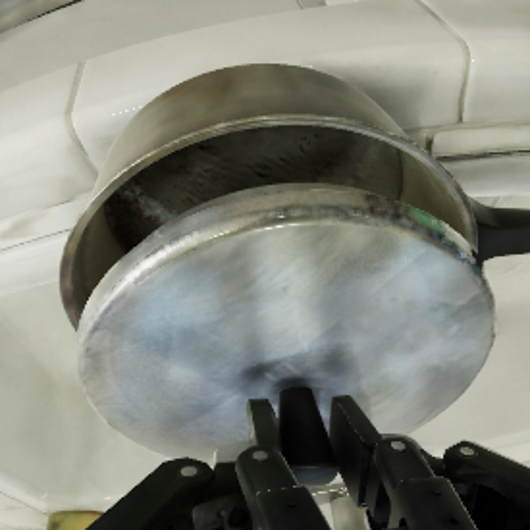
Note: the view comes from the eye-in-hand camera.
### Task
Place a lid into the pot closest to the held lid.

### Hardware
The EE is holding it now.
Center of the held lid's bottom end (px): [285, 334]
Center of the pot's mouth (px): [275, 299]
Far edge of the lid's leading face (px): [298, 419]
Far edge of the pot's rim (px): [290, 390]
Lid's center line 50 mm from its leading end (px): [304, 451]
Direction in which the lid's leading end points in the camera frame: [-0.03, -0.83, 0.56]
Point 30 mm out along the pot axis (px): [286, 369]
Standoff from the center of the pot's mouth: 8.0 mm
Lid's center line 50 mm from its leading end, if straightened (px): [304, 456]
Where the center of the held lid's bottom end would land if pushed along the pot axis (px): [282, 317]

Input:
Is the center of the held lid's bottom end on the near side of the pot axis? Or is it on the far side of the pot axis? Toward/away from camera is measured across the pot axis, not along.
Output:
Far side

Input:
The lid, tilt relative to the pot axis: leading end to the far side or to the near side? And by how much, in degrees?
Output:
Far side, 5°

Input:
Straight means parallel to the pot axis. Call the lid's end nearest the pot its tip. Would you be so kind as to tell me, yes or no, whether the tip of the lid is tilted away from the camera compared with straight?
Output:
Yes
